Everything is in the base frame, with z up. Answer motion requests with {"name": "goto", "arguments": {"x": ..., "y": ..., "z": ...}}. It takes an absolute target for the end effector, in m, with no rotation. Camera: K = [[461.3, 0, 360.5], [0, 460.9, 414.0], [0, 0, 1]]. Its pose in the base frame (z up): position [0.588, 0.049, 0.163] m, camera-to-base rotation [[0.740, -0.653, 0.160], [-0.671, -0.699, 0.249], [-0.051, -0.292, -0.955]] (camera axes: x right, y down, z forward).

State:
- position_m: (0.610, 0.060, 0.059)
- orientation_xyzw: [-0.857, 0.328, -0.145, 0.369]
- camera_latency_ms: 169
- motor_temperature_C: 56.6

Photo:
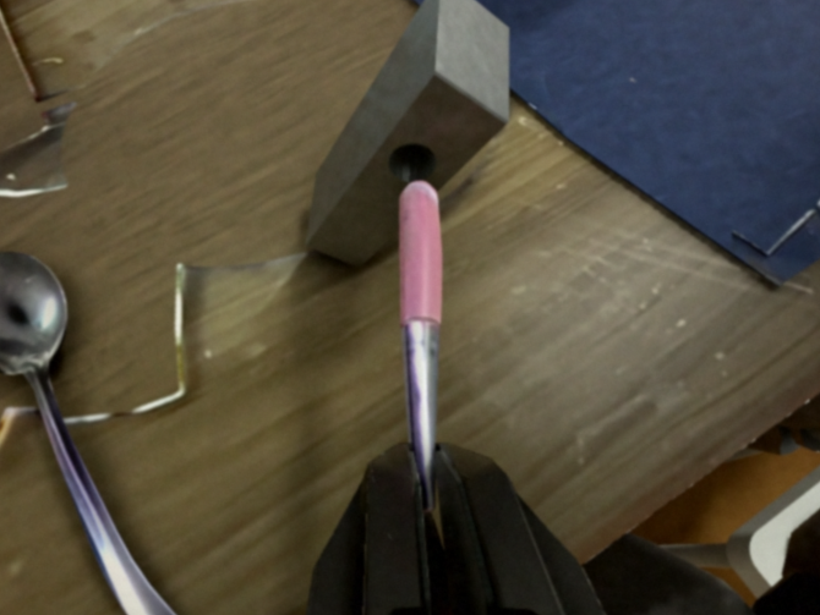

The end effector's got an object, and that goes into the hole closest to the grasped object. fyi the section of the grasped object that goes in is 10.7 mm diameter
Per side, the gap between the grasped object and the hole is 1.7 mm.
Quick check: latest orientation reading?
[-0.857, 0.328, -0.145, 0.369]

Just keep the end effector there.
{"name": "goto", "arguments": {"x": 0.610, "y": 0.060, "z": 0.059}}
